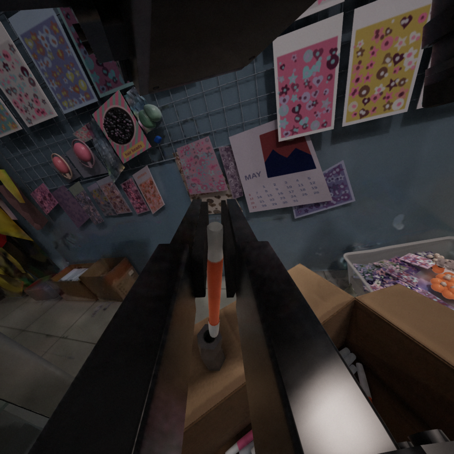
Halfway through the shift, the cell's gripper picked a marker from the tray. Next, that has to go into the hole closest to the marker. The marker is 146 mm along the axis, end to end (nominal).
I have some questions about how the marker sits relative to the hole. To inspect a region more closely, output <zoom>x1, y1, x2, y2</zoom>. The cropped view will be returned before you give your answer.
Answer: <zoom>160, 290, 260, 390</zoom>
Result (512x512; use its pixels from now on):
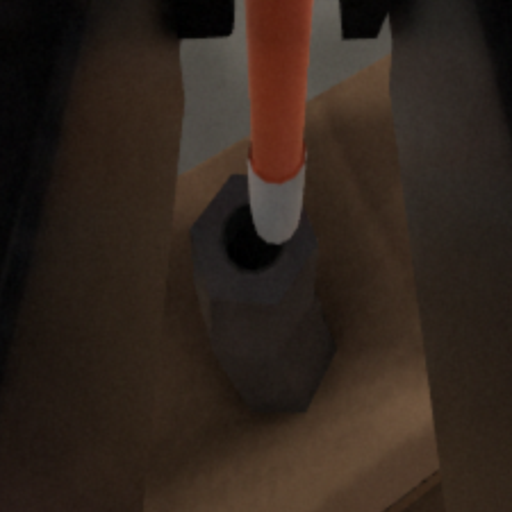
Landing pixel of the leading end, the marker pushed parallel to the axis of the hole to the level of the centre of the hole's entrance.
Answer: [275, 259]
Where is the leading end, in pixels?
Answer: [276, 220]
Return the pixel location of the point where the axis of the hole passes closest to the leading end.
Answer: [254, 195]
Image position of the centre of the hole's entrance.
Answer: [253, 235]
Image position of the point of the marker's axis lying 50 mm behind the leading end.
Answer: [277, 129]
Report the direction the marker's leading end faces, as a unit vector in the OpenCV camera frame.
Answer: [-0.06, 0.73, 0.68]
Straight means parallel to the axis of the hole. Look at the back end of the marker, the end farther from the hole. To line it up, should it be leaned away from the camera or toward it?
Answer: Away
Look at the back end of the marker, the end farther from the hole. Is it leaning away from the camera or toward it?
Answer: Toward it
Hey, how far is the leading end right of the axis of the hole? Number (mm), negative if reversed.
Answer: +4.5
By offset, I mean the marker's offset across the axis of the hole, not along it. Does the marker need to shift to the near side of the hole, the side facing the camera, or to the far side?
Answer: far
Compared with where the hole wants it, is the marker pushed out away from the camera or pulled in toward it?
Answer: Pulled in
